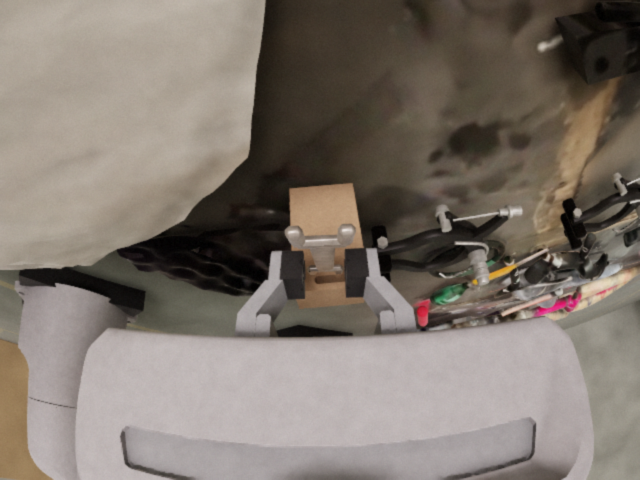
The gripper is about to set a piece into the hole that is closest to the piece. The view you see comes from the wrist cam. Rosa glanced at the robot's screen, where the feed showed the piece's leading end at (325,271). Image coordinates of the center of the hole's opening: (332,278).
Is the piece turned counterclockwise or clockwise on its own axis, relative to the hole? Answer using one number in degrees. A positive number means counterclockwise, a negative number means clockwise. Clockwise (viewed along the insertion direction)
-4
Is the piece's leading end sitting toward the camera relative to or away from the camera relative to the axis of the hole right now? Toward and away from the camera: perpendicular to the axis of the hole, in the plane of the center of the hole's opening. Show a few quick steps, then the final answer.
Leading end at (325,271), hole at (332,278)
Gap along the axis ≈ 1.1 mm
Pushed straight in, it lands at (325,272)
Its miss has a component of 6.5 px away from the camera
Scale that way ≈ 1.58 px/mm
Offset = 6.5 / 1.58 = 4.1 mm
Final answer: Away
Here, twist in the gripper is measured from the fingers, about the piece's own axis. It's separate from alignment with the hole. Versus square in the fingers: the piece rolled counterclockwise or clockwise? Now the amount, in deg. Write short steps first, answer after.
Across its leading end, its midline runs from (308,272) to (342,271)
Square in the fingers, that would run from (308,272) to (342,271)
So it's rolled about 0°
Final answer: 0°
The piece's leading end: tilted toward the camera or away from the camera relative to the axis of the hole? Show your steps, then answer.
If it were straight, the piece would be seen about 22° from end-on
It's seen about 7° from end-on
Its rear end leans 22 - 7 = 15° toward the camera, so its leading end points away from the camera
Final answer: Away
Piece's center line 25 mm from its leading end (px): (324,266)
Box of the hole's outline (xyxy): [314, 273, 351, 284]
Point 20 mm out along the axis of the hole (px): (332,265)
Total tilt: 15°
